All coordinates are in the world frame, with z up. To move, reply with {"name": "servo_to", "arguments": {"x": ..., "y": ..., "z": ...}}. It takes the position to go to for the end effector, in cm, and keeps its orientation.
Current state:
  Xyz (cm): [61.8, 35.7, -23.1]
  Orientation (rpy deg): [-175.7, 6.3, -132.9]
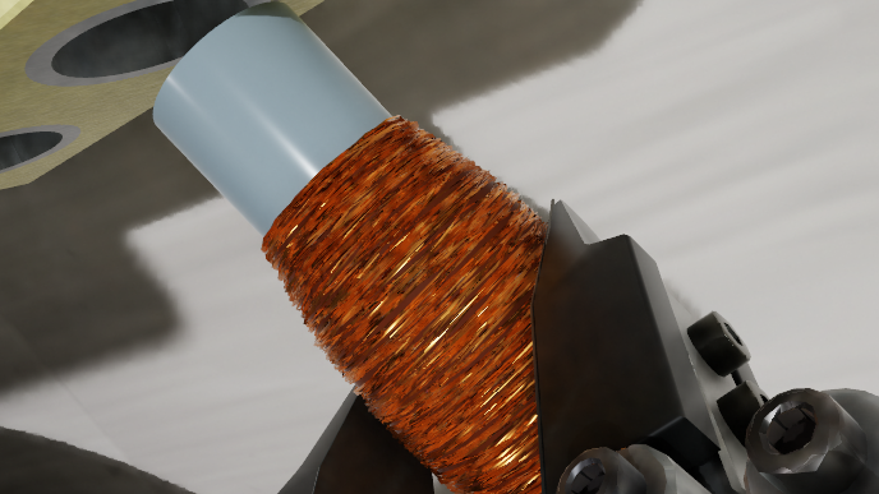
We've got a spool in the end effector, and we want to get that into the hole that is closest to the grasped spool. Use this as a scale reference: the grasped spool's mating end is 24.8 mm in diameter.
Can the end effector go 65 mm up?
{"name": "servo_to", "arguments": {"x": 61.8, "y": 35.7, "z": -16.6}}
